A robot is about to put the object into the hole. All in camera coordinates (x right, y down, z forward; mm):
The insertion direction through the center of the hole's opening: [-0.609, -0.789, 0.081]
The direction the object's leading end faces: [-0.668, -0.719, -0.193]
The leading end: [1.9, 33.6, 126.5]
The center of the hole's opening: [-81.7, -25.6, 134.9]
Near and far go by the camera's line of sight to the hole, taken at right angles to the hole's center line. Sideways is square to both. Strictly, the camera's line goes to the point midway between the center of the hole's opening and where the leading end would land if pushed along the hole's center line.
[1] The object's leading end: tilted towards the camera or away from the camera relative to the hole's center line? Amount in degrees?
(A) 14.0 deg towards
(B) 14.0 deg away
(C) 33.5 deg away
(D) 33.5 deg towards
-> A
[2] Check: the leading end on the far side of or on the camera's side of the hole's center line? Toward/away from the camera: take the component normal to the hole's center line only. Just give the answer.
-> Camera's side
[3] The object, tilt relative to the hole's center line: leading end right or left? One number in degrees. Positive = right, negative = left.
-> -8.9
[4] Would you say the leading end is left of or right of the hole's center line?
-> Right
